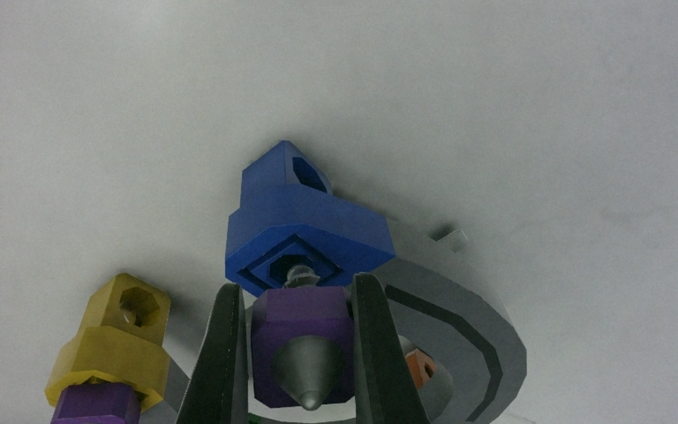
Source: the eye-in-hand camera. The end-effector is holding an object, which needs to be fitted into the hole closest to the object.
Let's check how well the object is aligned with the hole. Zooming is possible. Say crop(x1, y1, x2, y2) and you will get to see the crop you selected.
crop(200, 220, 380, 400)
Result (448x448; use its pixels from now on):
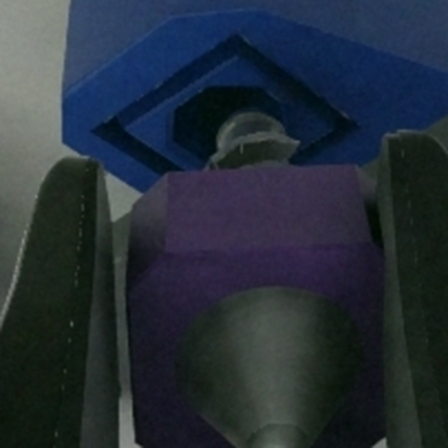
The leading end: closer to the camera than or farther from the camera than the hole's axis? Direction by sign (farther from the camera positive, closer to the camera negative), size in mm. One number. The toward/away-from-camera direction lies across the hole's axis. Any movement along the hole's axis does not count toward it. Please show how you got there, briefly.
Leading end at (250, 127), hole at (230, 130)
Gap along the axis ≈ 1.9 mm
Pushed straight in, it lands at (249, 114)
Its miss has a component of 15.1 px closer to the camera
Scale that way ≈ 6.41 px/mm
Offset = 15.1 / 6.41 = 2.4 mm
=> -2.4
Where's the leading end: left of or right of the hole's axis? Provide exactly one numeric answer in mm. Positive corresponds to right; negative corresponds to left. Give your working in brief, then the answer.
Leading end at (250, 127), hole at (230, 130)
Gap along the axis ≈ 1.9 mm
Pushed straight in, it lands at (249, 114)
Its miss has a component of 19.5 px right
Scale that way ≈ 9.64 px/mm
Offset = 19.5 / 9.64 = 2.0 mm
=> +2.0
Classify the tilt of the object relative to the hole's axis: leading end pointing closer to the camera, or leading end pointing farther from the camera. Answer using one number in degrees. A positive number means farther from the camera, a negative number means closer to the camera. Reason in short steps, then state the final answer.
If it were straight, the object would be seen about 48° from end-on
It's seen about 31° from end-on
Its rear end leans 48 - 31 = 17° closer to the camera, so its leading end points farther from the camera
=> +17
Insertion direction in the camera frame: [-0.11, -0.66, 0.75]
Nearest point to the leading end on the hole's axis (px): (231, 144)
